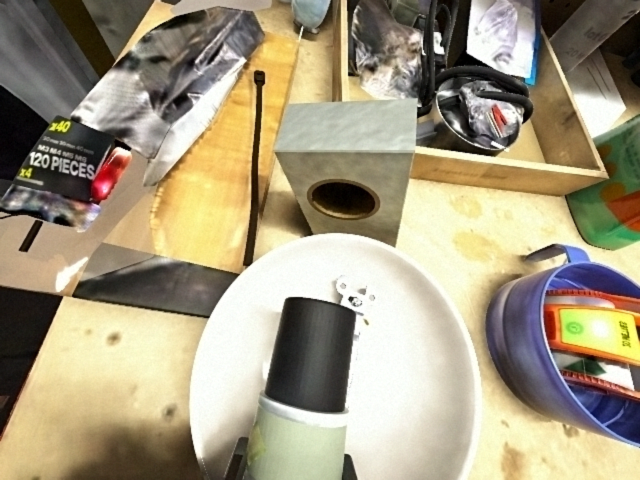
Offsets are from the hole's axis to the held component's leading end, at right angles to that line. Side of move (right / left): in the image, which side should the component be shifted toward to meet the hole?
Right
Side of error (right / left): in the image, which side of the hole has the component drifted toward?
Left
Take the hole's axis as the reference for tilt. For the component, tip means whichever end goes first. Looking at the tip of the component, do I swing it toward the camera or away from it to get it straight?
Away
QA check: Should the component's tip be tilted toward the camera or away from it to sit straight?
The tip should be tilted 2.3° away from the camera.
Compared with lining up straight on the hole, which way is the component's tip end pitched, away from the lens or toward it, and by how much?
Toward the lens, 2.3°
